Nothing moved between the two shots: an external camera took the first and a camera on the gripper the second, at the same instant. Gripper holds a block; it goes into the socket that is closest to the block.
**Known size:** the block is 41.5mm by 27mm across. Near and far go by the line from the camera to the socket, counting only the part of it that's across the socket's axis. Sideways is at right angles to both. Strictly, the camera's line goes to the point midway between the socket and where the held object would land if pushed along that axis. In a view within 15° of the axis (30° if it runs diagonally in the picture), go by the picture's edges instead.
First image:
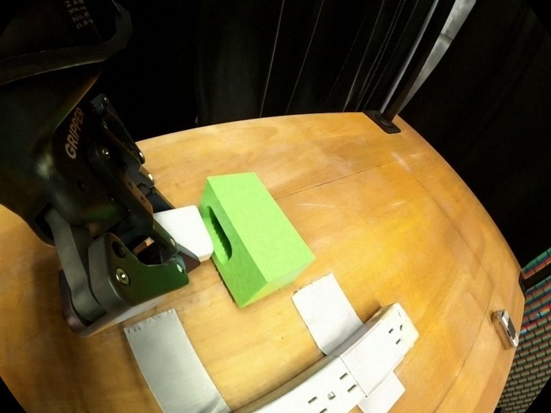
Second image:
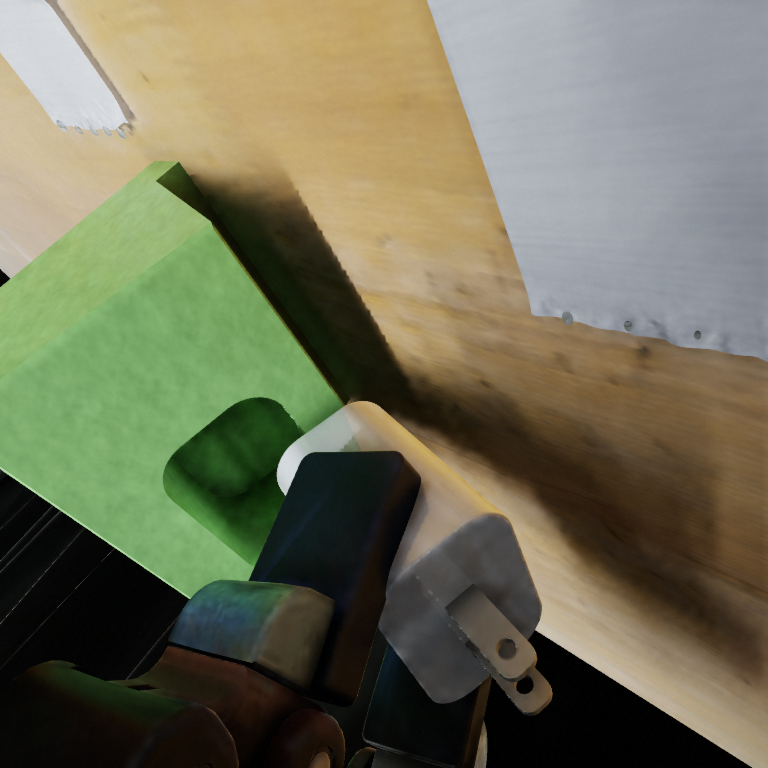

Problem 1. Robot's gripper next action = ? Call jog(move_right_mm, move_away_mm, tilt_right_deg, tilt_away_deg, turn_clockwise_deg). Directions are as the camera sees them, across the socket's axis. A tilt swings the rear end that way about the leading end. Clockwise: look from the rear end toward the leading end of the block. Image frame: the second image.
jog(-15.6, -13.1, 0, 1, -6)
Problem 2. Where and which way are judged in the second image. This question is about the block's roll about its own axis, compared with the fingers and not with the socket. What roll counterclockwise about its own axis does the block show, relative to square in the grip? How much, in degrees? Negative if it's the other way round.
-9
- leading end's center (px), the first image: (200, 232)
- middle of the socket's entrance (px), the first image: (215, 235)
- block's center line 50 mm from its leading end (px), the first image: (138, 248)
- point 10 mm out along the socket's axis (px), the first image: (203, 238)
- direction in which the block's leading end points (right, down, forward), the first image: [0.73, -0.18, 0.66]
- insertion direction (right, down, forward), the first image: [0.74, -0.17, 0.66]
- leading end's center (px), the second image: (356, 486)
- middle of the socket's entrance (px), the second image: (265, 488)
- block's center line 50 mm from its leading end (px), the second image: (502, 652)
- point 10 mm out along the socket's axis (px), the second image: (283, 516)
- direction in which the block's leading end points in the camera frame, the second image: [-0.50, -0.40, 0.76]
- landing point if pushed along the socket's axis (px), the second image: (349, 479)
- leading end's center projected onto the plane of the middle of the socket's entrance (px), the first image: (204, 231)
